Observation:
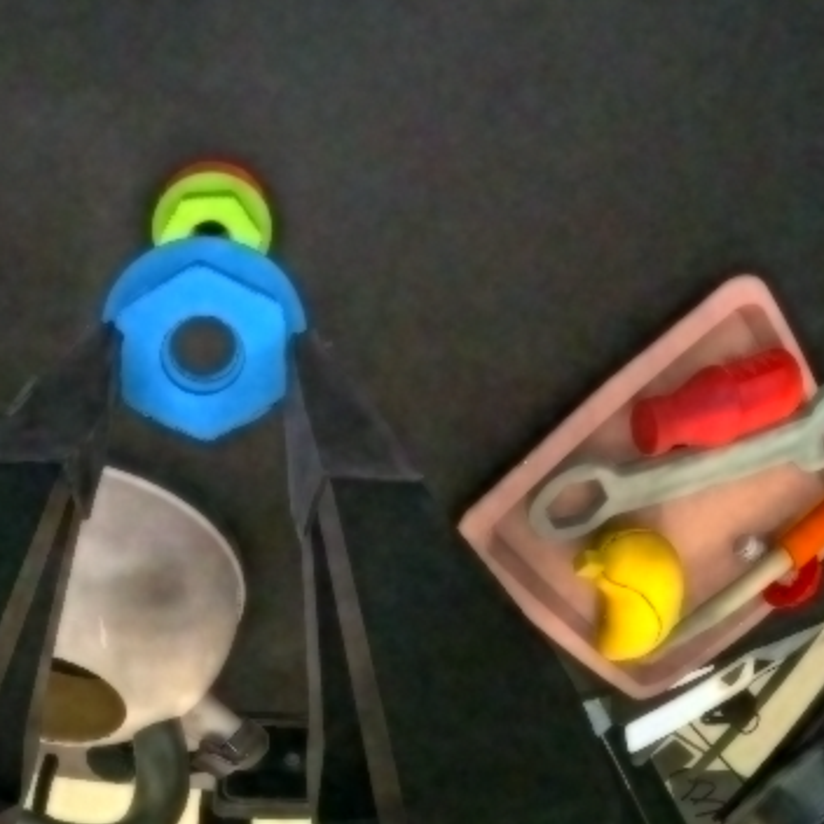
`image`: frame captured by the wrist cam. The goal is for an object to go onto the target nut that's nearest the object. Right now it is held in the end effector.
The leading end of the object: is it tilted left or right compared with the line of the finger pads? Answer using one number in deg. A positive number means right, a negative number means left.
0
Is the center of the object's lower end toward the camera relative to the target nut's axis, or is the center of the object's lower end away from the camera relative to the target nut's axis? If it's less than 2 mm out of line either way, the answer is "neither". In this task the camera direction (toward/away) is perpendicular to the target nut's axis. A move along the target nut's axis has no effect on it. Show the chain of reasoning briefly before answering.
Leading end at (203, 335), target nut at (210, 242)
Gap along the axis ≈ 73.8 mm
Pushed straight on, it lands at (214, 221)
Its miss has a component of 21.5 px toward the camera
Scale that way ≈ 3.57 px/mm
Offset = 21.5 / 3.57 = 6.0 mm
Final answer: toward
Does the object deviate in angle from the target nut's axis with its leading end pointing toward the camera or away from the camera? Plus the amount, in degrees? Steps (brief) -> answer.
If it were straight, the object would be seen about 25° from end-on
It's seen about 13° from end-on
Its tail end leans 25 - 13 = 12° toward the camera, so its leading end points away from the camera
Final answer: away, 12 degrees
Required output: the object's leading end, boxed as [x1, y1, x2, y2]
[102, 236, 305, 429]
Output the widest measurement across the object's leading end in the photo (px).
204 px
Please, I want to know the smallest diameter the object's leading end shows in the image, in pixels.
193 px
